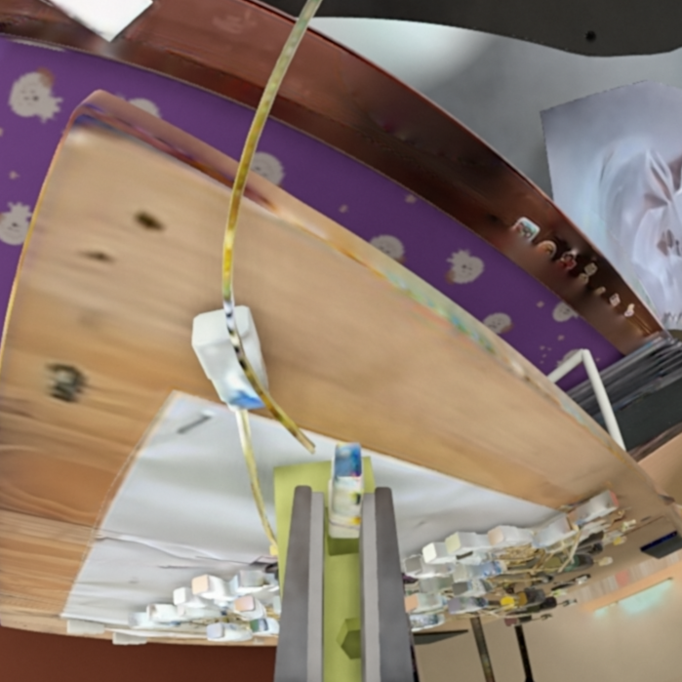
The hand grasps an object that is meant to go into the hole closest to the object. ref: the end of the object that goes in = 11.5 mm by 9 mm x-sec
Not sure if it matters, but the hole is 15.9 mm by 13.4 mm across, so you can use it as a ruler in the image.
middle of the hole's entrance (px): (345, 529)

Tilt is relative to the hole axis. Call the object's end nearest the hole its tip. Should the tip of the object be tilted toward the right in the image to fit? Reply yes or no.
yes
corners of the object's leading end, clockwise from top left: (328, 502), (359, 502), (360, 538), (328, 538)
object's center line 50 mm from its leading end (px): (352, 402)

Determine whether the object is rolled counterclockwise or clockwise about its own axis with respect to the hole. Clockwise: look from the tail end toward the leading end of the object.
clockwise

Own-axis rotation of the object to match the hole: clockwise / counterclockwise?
counterclockwise

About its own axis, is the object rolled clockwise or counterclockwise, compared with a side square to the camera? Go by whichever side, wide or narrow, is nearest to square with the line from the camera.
counterclockwise
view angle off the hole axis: 21°
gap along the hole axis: 6.8 mm
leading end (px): (344, 520)

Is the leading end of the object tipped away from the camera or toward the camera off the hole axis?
toward

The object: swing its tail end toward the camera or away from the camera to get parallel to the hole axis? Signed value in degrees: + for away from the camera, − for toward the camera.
-4
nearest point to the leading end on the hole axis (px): (344, 520)
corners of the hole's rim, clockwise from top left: (320, 507), (364, 502), (371, 551), (325, 556)

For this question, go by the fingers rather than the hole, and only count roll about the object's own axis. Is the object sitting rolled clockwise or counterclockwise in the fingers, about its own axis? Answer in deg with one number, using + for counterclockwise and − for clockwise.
1
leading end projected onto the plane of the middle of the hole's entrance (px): (345, 529)
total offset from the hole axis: 0.1 mm
